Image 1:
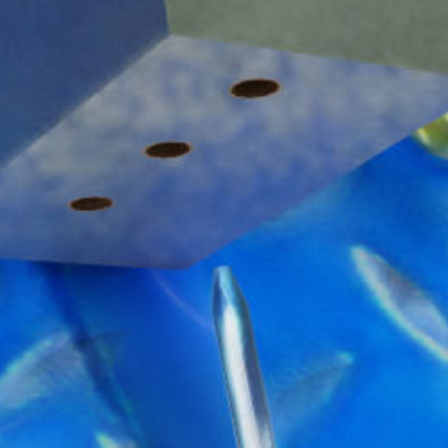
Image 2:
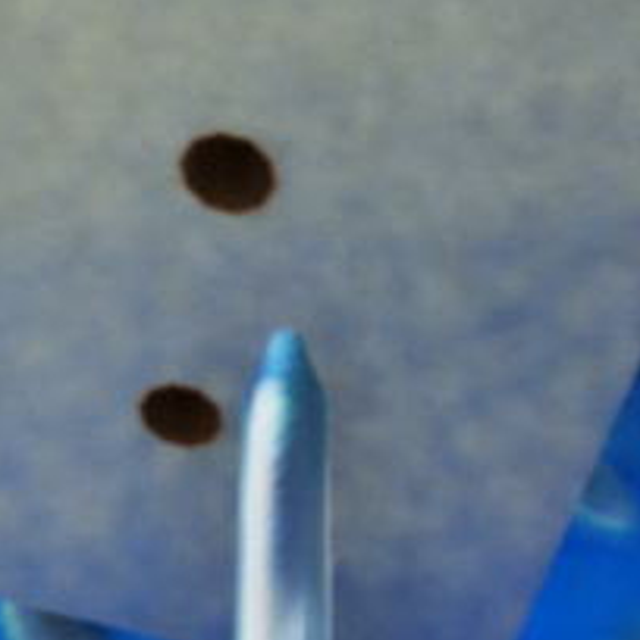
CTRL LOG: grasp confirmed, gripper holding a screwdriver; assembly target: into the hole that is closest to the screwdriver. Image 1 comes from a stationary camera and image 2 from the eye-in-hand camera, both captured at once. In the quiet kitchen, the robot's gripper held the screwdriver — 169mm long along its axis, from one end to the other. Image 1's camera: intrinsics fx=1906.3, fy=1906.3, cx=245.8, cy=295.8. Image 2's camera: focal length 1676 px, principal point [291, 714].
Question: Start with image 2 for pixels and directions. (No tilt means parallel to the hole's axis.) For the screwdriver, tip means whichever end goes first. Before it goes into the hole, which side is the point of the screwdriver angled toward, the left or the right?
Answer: It's angled toward the left.
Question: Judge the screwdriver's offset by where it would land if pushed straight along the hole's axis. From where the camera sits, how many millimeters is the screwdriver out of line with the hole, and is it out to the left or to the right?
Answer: 7.4 mm, to the right
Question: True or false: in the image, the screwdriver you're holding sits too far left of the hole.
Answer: False
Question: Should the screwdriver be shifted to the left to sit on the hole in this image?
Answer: Yes
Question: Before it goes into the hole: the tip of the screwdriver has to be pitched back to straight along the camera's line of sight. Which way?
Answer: Away from the lens
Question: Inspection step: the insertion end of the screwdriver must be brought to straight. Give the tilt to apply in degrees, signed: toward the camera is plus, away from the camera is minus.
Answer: -7°
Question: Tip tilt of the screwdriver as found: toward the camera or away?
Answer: As found, the tip is tilted 7° toward the camera.
